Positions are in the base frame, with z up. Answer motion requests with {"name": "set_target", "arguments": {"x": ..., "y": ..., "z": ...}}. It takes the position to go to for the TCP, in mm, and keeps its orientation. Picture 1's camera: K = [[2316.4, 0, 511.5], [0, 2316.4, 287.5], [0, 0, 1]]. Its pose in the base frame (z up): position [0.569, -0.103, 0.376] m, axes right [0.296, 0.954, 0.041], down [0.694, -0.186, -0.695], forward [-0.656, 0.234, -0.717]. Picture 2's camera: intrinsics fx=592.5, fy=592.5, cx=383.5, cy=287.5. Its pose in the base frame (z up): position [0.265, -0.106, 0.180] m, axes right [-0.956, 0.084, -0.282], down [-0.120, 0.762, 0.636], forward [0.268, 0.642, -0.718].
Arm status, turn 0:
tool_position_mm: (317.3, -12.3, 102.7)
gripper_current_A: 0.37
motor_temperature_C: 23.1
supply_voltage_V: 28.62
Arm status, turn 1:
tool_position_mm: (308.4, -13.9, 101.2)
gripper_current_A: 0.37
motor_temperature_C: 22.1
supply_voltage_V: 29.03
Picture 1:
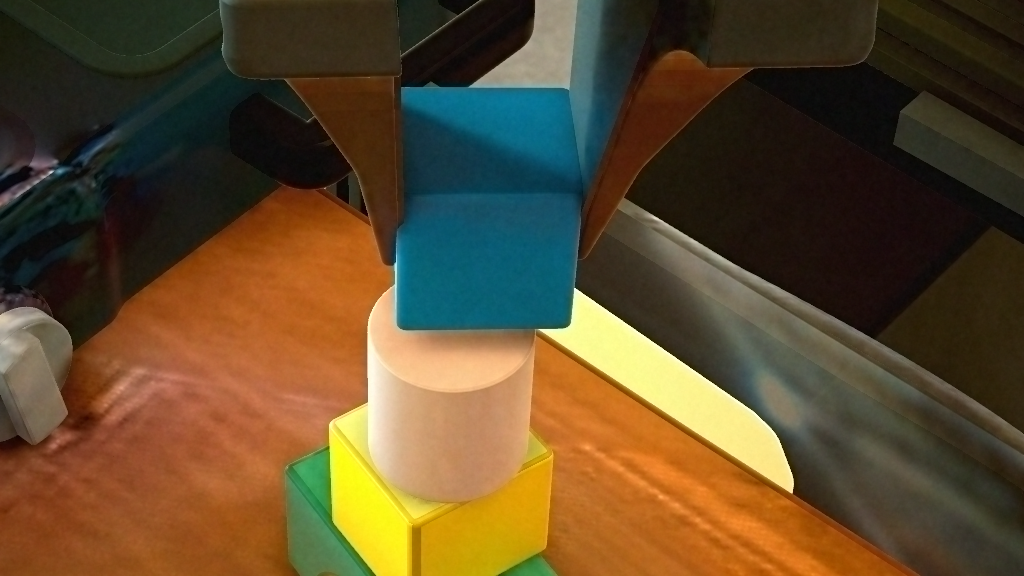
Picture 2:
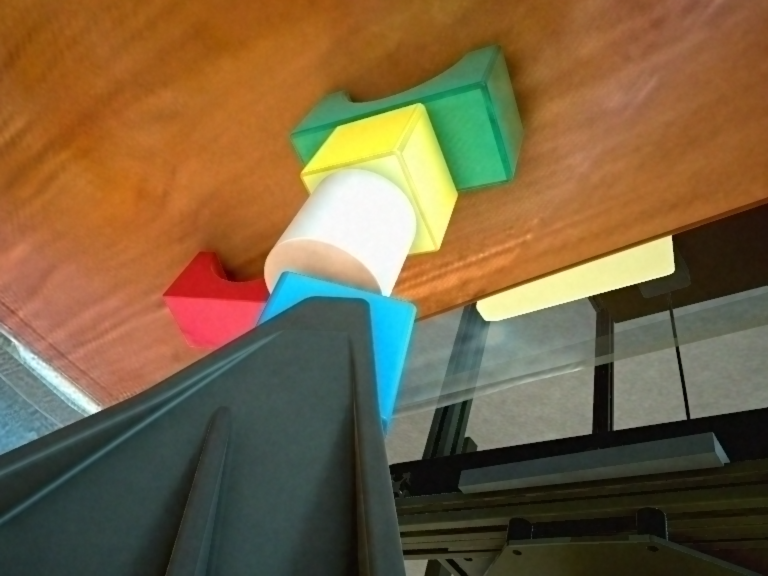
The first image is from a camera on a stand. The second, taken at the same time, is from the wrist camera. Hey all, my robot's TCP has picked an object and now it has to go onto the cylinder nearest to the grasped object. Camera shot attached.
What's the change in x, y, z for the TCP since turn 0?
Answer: (-8.9, -1.6, -1.5)
